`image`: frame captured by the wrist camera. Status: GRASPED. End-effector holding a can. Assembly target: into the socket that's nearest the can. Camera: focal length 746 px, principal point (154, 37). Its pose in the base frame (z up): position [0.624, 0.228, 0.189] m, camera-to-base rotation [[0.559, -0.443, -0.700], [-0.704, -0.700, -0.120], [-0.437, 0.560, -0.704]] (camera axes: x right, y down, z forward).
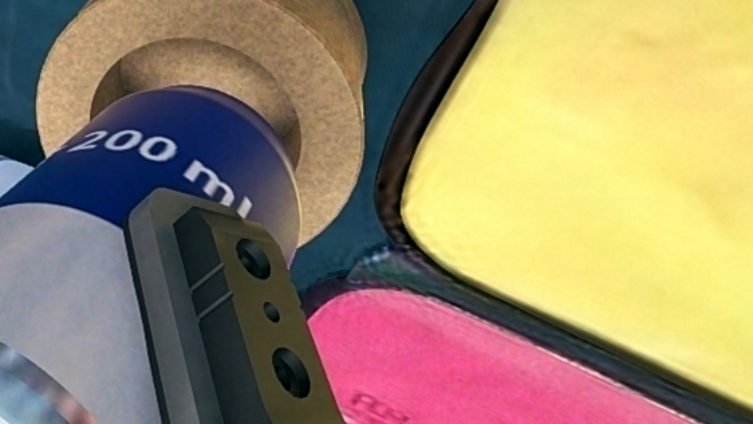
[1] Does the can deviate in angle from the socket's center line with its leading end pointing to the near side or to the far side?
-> Far side
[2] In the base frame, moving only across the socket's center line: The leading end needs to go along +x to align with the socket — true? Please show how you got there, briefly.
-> Move right ≈ -4.7 mm, along [0.47, -0.87, -0.18]
Move to the far side ≈ -1.8 mm, along [-0.82, -0.50, 0.27]
x: -4.7 × 0.47 + -1.8 × -0.82 = -0.7 mm
Answer: No
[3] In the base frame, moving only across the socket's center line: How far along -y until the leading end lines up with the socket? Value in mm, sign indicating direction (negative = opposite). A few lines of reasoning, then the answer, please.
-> Move right ≈ -4.7 mm, along [0.47, -0.87, -0.18]
Move to the far side ≈ -1.8 mm, along [-0.82, -0.50, 0.27]
y: -4.7 × -0.87 + -1.8 × -0.5 = 5.0 mm
Answer: -5.0
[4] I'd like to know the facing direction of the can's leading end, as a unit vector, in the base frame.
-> [-0.28, -0.17, -0.94]
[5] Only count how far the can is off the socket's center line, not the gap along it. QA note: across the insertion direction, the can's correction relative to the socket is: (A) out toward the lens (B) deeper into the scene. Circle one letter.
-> A
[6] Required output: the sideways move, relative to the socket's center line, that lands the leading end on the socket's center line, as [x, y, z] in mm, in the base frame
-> [-0.7, 5.0, 0.3]
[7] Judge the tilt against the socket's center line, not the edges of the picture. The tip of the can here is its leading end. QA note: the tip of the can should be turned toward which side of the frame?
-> Left
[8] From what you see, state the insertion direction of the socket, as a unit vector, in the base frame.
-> [-0.32, 0.02, -0.95]
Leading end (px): (198, 178)
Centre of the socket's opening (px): (192, 136)
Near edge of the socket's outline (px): (220, 43)
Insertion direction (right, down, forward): [0.22, -0.40, 0.89]
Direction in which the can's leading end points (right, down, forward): [0.38, -0.28, 0.88]
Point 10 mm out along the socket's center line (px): (185, 156)
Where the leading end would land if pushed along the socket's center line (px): (207, 147)
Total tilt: 11 deg
